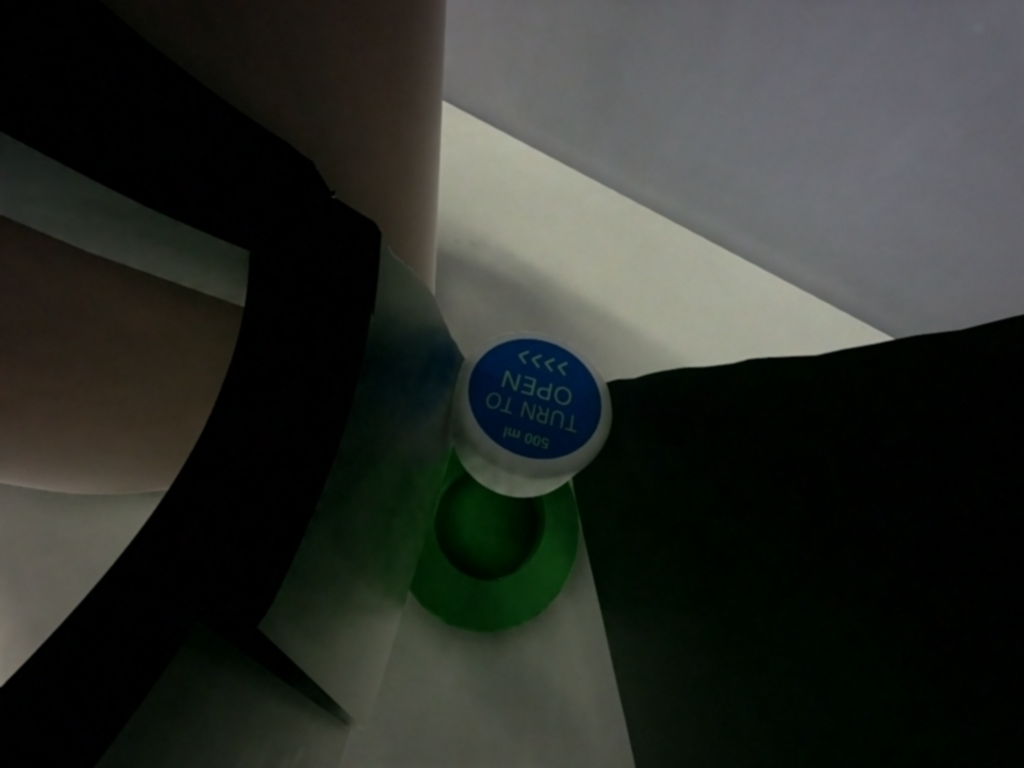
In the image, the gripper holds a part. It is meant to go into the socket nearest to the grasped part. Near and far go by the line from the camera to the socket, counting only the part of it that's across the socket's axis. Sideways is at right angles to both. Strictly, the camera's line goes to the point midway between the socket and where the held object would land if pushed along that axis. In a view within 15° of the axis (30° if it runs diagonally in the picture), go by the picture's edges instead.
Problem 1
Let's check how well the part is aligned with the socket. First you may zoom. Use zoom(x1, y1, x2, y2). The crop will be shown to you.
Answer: zoom(330, 290, 700, 660)
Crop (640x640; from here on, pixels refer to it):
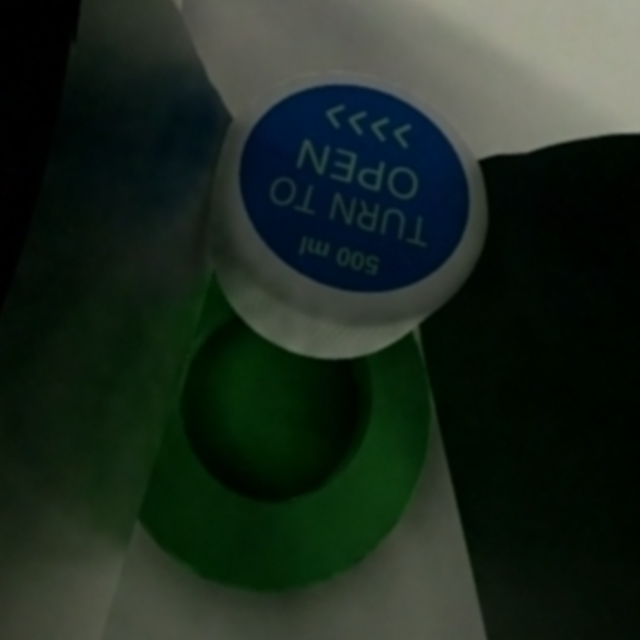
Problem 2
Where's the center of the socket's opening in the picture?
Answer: (279, 386)
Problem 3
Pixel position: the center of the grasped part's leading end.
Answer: (328, 237)
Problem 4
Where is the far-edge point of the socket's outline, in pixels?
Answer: (322, 305)
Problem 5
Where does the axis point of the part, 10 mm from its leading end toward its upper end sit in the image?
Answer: (344, 203)
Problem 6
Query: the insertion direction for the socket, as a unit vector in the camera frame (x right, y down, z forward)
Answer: [-0.18, 0.54, 0.83]
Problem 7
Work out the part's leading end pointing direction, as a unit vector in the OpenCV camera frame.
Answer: [-0.16, 0.50, 0.85]
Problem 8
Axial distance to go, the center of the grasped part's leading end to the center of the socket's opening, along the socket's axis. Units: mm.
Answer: Unclear when looking along the axis: about 25 to 36 mm. A look from the side would settle it.
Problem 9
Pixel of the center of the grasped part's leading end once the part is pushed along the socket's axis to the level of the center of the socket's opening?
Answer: (293, 310)
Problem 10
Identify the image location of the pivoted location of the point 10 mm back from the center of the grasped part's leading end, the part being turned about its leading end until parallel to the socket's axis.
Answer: (345, 200)
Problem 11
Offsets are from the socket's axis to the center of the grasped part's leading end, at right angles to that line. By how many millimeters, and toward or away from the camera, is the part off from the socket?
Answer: 12 mm away from the camera.
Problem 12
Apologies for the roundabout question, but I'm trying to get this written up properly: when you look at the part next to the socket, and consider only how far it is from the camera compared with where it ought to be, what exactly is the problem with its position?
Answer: It's too far from the camera
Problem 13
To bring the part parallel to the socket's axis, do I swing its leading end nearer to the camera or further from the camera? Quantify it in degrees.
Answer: 2.6 degrees nearer
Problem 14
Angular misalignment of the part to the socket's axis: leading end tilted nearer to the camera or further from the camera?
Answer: further
